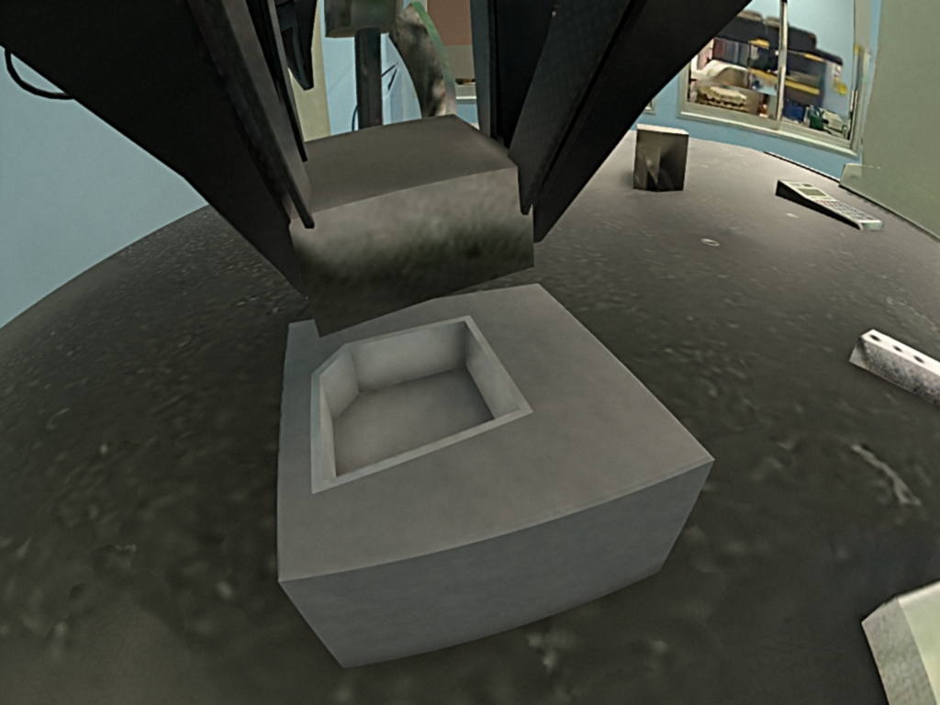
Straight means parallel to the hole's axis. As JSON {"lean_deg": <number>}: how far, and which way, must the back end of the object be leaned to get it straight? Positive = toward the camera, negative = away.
{"lean_deg": -2}

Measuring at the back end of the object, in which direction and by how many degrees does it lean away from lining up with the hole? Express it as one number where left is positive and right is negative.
+4°

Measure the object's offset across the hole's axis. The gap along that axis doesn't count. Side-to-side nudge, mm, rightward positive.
-3.3 mm
